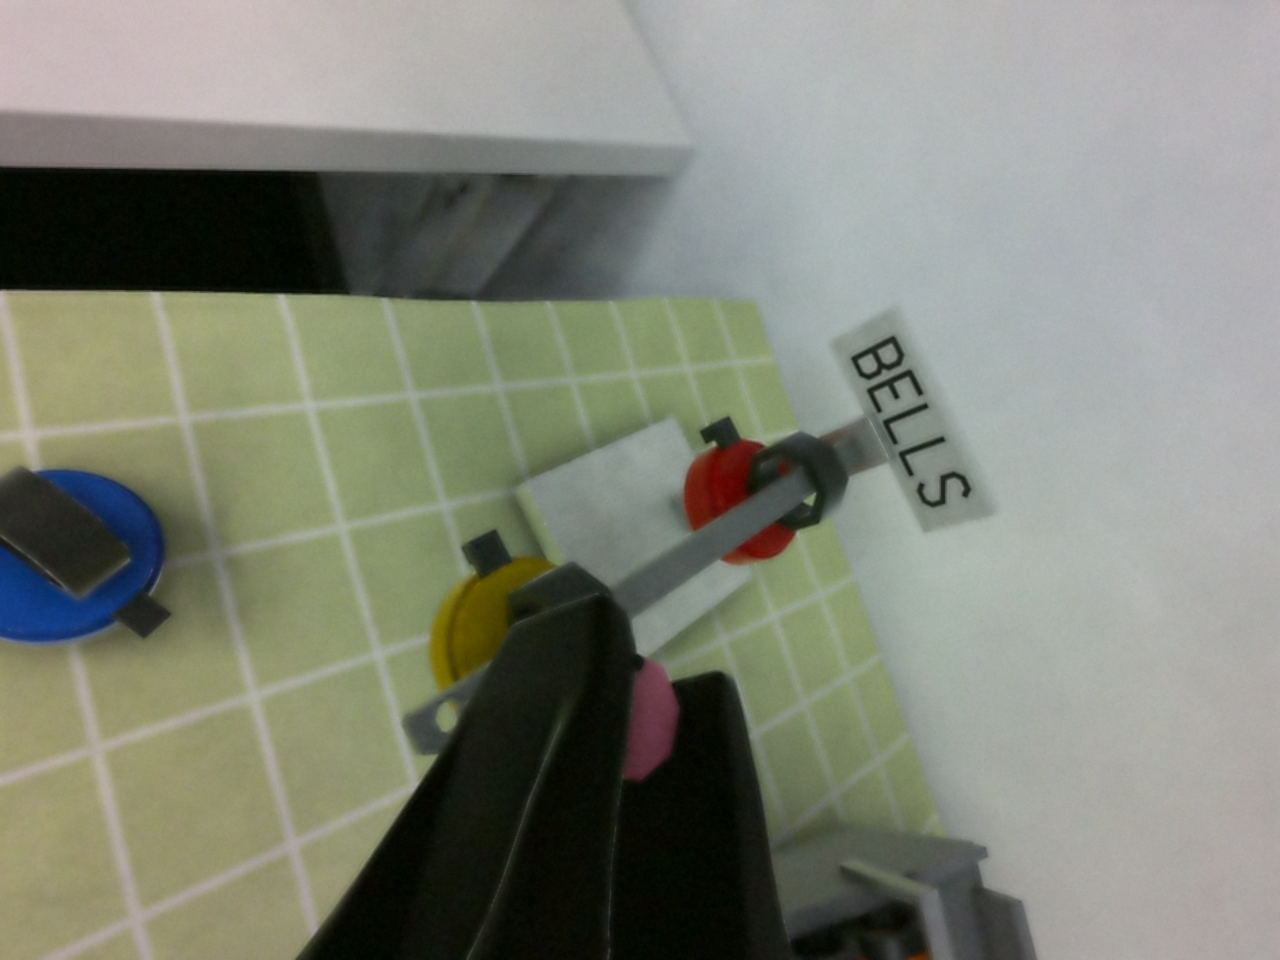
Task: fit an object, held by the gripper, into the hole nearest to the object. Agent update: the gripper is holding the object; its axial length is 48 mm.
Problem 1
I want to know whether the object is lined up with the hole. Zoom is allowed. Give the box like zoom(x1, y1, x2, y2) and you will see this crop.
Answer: zoom(360, 640, 490, 770)
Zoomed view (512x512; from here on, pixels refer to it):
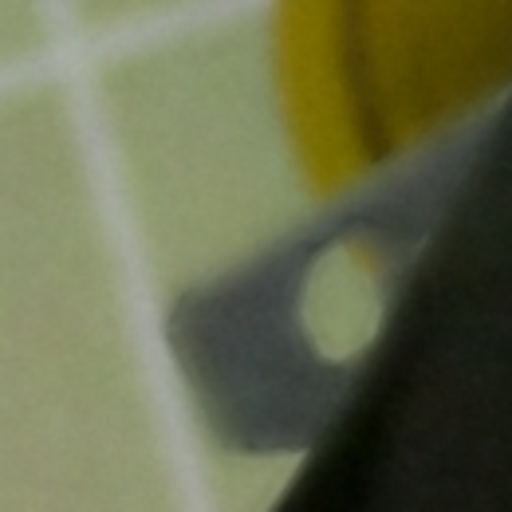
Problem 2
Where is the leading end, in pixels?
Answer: (394, 285)
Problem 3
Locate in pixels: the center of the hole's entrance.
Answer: (369, 299)
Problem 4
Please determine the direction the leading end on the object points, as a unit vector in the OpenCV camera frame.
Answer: [-0.67, 0.24, 0.70]
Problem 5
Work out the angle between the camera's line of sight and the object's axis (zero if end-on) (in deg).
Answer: 28 degrees
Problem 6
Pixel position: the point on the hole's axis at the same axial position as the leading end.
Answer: (467, 295)
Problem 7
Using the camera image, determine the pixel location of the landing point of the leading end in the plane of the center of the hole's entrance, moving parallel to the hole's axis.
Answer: (300, 289)
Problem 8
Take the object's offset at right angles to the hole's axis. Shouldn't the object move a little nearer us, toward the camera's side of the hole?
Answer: No
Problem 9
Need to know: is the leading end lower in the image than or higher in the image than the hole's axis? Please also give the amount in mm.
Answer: Higher, 0.6 mm
